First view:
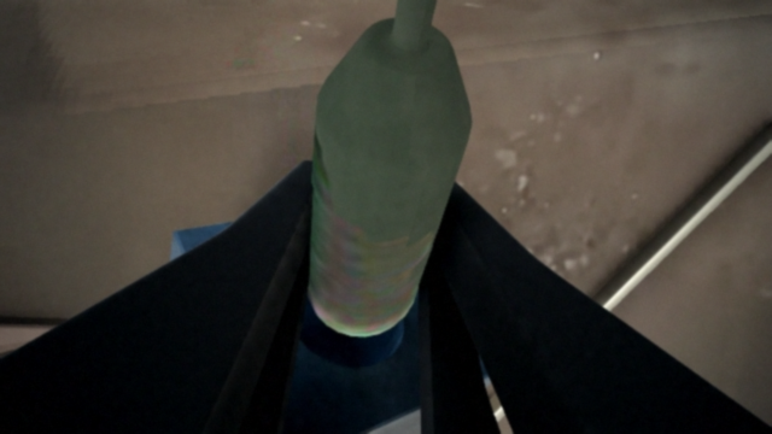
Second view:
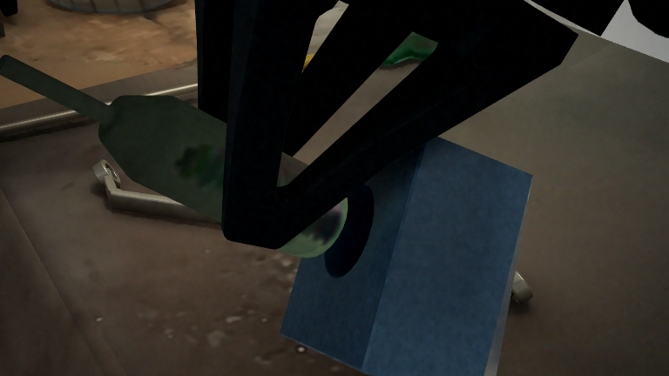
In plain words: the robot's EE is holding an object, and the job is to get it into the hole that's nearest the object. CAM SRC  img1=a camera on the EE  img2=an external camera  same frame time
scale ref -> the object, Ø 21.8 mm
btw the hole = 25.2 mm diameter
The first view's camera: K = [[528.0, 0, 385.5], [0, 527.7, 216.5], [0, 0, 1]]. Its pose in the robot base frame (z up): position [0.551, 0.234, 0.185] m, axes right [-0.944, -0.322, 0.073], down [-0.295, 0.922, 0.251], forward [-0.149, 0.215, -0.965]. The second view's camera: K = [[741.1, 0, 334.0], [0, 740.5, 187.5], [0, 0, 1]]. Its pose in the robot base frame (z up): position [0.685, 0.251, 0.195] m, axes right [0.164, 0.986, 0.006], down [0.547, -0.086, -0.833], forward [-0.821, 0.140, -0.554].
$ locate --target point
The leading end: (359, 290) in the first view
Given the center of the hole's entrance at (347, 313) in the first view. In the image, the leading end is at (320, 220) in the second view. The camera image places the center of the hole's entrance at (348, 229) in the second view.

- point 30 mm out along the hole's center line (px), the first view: (394, 213)
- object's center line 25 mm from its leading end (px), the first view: (373, 219)
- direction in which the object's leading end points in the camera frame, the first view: [-0.13, 0.58, 0.80]
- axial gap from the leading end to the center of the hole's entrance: 8 mm
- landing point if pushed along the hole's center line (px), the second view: (348, 229)
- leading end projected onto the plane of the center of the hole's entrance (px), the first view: (348, 313)
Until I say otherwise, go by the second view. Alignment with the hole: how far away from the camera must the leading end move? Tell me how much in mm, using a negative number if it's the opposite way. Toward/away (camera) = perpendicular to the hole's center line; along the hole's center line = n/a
0
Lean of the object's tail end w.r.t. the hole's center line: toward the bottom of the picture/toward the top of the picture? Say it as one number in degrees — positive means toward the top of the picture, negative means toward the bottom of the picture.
+6.3
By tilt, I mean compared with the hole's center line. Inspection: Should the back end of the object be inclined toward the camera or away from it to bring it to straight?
The back end should be inclined 14.9° away from the camera.
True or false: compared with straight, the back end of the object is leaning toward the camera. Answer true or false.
true
